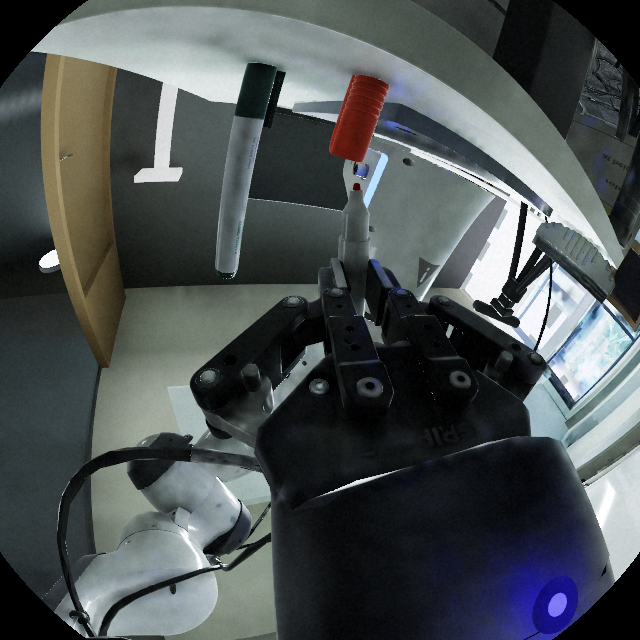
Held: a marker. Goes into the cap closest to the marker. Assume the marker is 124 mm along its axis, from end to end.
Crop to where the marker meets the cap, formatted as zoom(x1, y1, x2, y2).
zoom(310, 120, 420, 230)
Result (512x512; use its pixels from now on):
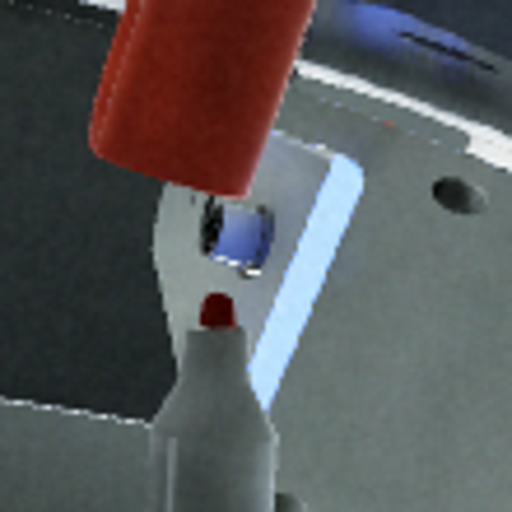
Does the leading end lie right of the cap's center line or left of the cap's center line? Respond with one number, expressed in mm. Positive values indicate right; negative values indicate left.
8.8
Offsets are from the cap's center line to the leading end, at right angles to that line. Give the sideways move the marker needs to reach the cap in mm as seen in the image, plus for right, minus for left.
-8.8 mm
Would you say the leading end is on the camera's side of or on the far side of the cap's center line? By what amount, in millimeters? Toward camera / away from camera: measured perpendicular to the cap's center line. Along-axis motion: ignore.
Hard to tell from this view: somewhere between 6.0 mm to the camera's side and 17.0 mm to the far side. A closer look or another angle would help.
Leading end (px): (218, 292)
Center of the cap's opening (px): (169, 174)
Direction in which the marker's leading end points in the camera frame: [0.00, -0.84, -0.55]
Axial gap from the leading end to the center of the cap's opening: 11.7 mm
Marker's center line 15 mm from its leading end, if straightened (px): (178, 413)
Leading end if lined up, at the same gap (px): (139, 274)
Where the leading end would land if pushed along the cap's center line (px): (250, 196)
